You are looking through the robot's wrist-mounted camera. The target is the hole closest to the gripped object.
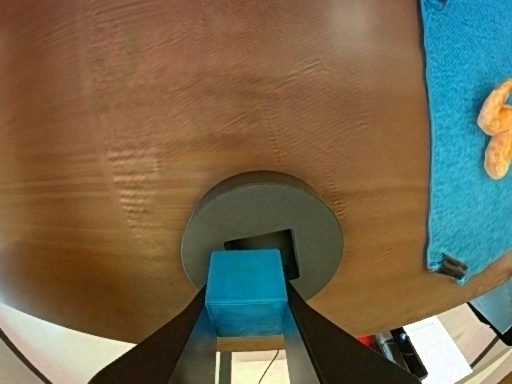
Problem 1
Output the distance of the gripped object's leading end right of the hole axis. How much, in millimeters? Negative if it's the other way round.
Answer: -9

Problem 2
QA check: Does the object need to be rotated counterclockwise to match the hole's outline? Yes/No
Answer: Yes

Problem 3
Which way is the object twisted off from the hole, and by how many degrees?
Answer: Clockwise, 10°

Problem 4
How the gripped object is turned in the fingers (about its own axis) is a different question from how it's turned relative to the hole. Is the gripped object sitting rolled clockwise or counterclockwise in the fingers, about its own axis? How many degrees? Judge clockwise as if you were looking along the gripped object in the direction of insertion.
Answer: 1° clockwise

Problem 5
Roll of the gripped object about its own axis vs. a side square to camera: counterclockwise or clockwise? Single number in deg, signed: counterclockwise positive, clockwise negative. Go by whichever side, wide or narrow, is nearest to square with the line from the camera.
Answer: 2

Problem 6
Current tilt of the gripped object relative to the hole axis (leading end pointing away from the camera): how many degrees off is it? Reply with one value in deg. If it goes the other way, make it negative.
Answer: -7

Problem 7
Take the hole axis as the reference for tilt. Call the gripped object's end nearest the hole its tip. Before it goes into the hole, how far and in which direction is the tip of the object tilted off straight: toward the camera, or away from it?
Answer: 7° toward the camera

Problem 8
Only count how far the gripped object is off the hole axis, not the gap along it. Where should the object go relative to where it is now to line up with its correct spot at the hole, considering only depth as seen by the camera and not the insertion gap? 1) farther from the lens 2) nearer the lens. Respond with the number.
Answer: 1

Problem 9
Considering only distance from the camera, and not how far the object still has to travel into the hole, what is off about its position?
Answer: It is too close to the camera

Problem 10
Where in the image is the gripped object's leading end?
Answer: [247, 270]

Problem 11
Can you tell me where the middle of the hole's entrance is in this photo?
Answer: [264, 261]

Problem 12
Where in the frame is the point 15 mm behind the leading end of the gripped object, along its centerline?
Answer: [247, 295]

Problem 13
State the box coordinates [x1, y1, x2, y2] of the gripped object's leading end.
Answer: [211, 247, 279, 289]

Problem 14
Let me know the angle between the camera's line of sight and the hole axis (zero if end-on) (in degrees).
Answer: 38

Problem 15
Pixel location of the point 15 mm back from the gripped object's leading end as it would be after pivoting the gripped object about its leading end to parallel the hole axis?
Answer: [247, 293]
